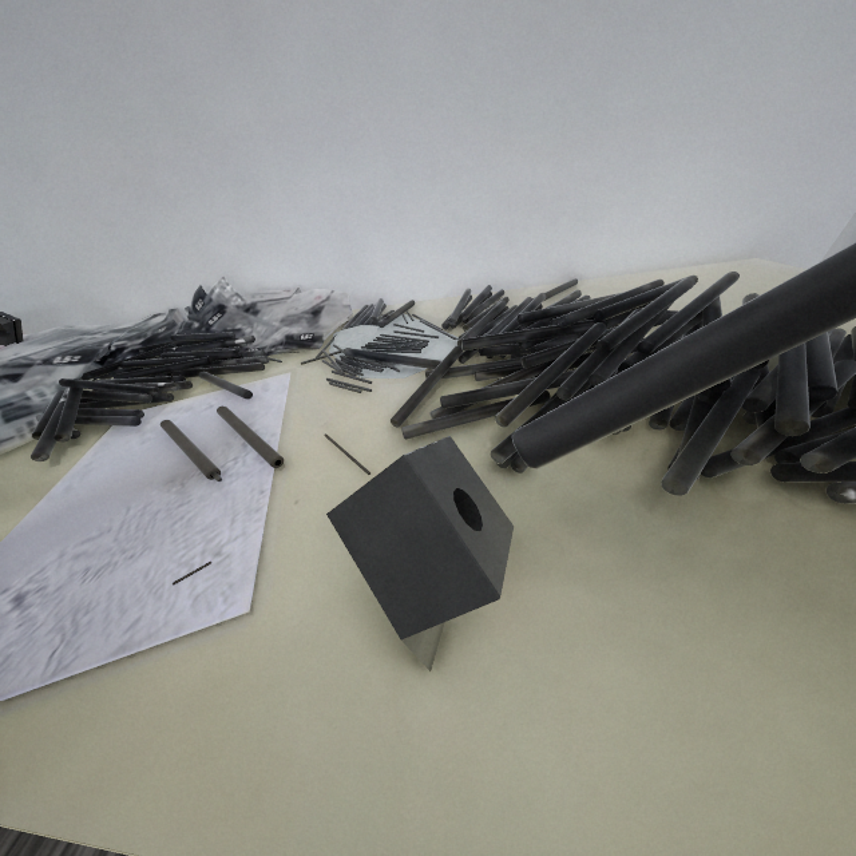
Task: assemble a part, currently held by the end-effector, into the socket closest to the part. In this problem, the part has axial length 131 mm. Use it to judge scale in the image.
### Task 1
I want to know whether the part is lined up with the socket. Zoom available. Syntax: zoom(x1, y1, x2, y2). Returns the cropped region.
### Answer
zoom(380, 260, 720, 600)
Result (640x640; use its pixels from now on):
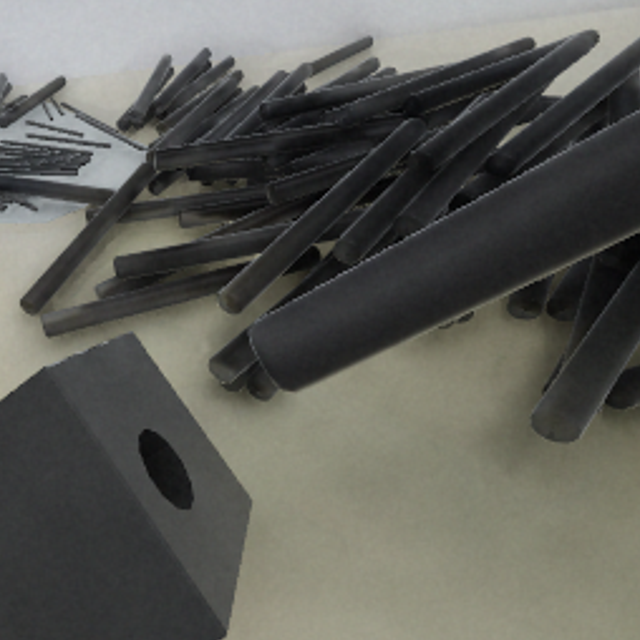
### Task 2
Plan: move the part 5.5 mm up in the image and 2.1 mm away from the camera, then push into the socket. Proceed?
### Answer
Not yet. That move goes the wrong way. Tilt the part's tail end 5° up in the image, pivoting on its leading end. Move the part 5.5 mm down in the image and 2.1 mm away from the camera. Then slide it straight in.
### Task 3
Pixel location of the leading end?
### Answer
(265, 362)
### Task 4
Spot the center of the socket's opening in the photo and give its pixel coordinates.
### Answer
(166, 468)
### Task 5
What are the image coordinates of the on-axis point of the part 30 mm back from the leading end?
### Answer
(503, 240)
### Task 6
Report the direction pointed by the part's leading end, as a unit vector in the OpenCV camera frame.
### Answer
[-0.77, 0.50, 0.39]
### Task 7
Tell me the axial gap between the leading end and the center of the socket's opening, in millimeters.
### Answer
21.8 mm
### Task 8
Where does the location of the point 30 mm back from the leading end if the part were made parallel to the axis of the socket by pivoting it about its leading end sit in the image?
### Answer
(487, 222)
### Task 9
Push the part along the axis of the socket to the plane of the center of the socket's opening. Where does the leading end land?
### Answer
(142, 438)
